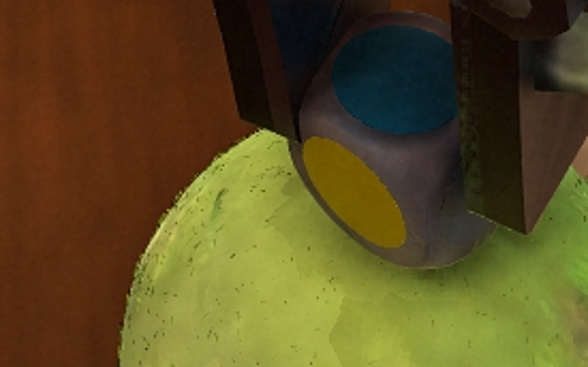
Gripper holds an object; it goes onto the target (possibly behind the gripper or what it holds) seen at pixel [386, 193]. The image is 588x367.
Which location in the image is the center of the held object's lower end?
(418, 195)
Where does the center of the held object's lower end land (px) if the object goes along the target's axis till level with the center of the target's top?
(418, 201)
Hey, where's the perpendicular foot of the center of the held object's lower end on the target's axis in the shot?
(386, 187)
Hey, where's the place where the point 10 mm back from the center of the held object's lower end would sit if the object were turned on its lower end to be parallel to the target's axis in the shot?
(416, 135)
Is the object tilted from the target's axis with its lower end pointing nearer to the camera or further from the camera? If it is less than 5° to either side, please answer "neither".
neither
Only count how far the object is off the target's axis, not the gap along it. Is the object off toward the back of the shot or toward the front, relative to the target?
Toward the front
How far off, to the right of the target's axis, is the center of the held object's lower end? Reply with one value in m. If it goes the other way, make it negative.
+0.0035
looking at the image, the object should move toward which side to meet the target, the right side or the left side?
the left side
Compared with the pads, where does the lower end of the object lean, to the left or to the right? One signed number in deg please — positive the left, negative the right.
-1.0
